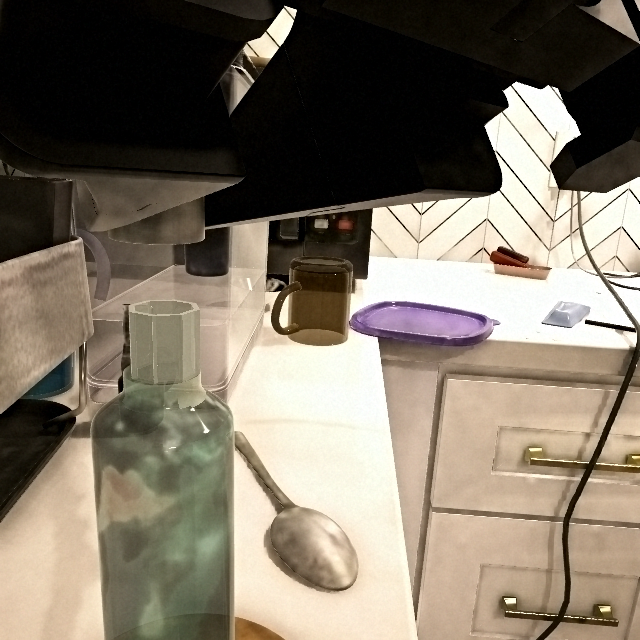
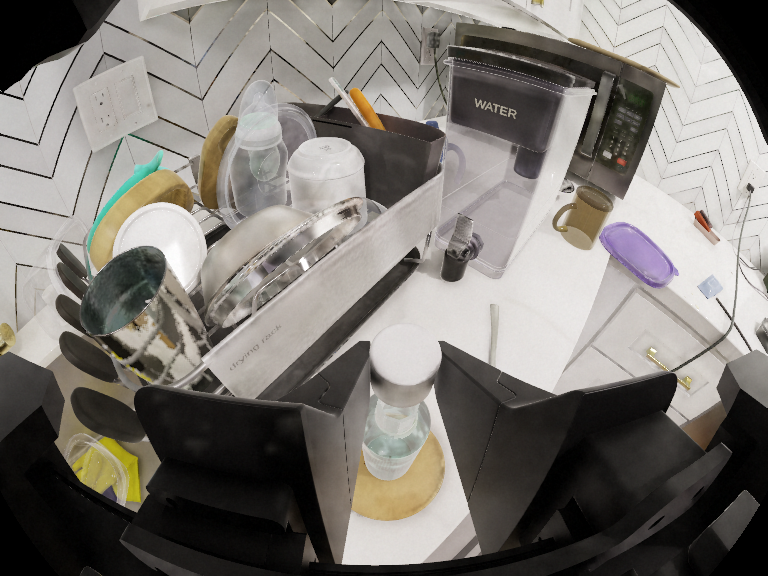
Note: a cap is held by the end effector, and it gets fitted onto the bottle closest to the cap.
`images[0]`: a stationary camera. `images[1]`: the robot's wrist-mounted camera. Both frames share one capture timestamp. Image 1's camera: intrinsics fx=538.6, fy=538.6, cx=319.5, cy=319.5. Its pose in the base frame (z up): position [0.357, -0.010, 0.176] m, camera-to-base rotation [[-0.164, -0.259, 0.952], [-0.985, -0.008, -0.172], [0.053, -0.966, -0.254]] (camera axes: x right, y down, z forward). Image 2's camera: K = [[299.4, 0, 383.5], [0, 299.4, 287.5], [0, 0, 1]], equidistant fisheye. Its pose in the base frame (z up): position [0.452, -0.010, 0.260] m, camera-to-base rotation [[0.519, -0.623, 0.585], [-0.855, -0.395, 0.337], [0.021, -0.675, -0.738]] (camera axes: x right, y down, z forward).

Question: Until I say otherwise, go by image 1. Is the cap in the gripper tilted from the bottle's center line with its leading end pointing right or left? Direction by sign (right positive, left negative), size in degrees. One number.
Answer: 0.0
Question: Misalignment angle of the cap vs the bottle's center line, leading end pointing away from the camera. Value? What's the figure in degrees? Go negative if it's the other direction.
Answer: 1.4
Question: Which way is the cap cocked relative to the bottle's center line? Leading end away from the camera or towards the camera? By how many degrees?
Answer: 1.4° away
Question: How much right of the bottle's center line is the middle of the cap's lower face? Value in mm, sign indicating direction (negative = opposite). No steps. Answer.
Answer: -1.2
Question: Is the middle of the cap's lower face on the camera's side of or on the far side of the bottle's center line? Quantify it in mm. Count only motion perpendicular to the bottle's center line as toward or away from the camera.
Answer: 2.8 mm to the far side
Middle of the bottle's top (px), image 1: (164, 307)
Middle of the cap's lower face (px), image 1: (157, 237)
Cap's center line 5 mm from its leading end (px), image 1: (157, 217)
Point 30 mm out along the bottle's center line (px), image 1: (161, 184)
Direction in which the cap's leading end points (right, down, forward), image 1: [-0.06, 0.96, 0.28]
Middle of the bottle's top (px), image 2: (398, 402)
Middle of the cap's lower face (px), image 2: (401, 378)
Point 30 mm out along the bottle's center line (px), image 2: (404, 370)
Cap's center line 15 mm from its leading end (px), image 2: (404, 360)
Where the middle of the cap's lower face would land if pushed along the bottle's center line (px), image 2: (398, 395)
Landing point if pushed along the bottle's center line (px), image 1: (159, 304)
